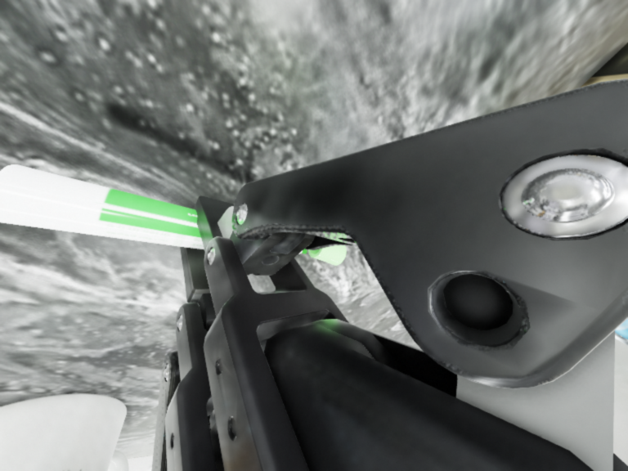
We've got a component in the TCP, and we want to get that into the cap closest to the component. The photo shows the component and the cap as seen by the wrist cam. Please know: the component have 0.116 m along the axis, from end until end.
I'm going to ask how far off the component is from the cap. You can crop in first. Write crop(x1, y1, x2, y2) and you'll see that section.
crop(280, 200, 380, 300)
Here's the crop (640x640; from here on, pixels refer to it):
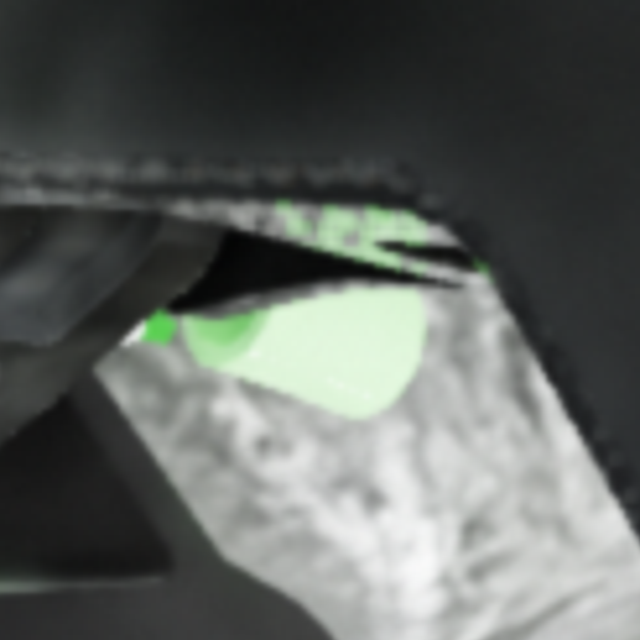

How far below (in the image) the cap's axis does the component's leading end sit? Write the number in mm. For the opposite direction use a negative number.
5.8

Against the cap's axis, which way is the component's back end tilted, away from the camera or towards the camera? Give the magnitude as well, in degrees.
towards, 10°

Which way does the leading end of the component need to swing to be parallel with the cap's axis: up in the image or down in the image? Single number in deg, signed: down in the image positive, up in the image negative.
5

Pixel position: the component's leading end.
(166, 326)

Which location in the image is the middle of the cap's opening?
(228, 292)

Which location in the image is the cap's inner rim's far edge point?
(198, 282)

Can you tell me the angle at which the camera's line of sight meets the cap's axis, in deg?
55°

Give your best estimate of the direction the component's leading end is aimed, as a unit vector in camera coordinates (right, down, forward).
[0.70, 0.20, 0.69]

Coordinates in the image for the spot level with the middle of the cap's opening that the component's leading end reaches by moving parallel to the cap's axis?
(204, 339)

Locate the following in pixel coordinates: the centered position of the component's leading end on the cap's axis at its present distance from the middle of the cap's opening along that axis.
(190, 278)

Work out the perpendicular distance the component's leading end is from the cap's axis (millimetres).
6.0 mm
